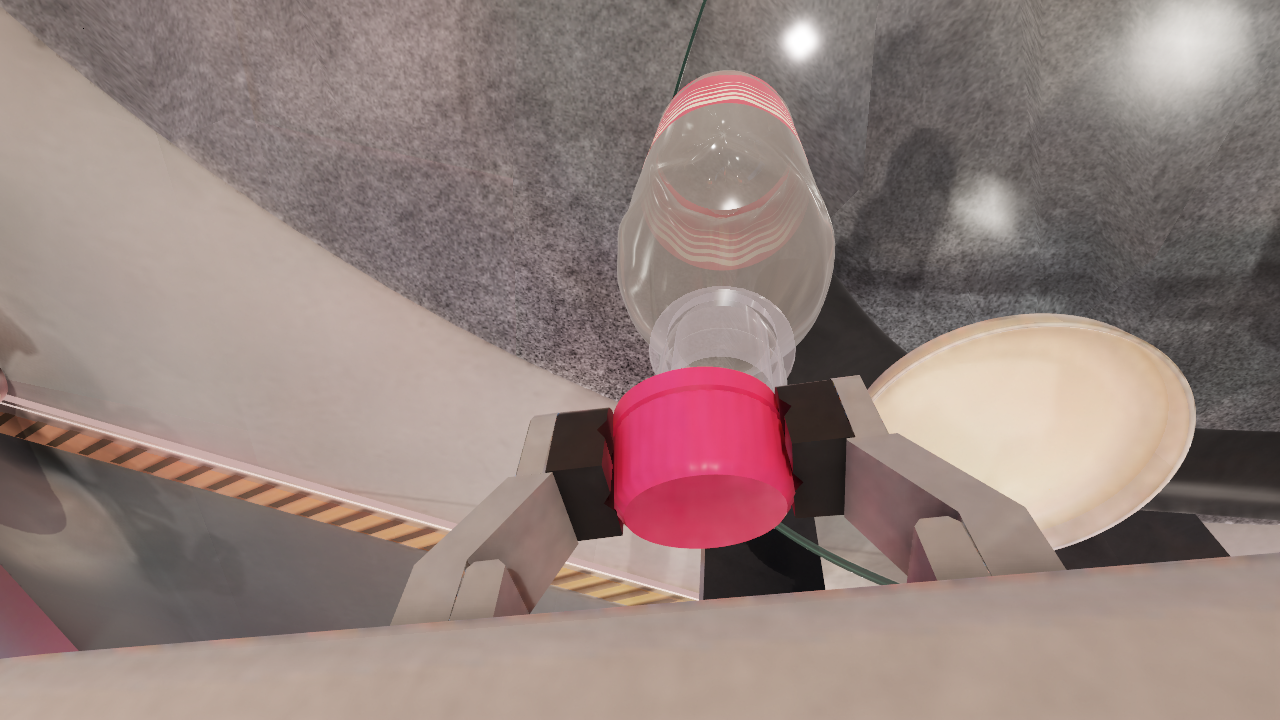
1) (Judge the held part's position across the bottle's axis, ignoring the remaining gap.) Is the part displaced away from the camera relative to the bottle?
No
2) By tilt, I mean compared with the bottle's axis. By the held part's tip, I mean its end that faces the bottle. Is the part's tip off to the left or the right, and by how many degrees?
The left, 7°
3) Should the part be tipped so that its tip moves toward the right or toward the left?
Its tip should move toward the right.
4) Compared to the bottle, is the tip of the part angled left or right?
Left.
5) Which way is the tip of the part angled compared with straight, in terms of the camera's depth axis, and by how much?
Toward the camera, 15°
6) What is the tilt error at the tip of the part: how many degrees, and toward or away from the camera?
15° toward the camera
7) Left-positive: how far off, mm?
5 mm
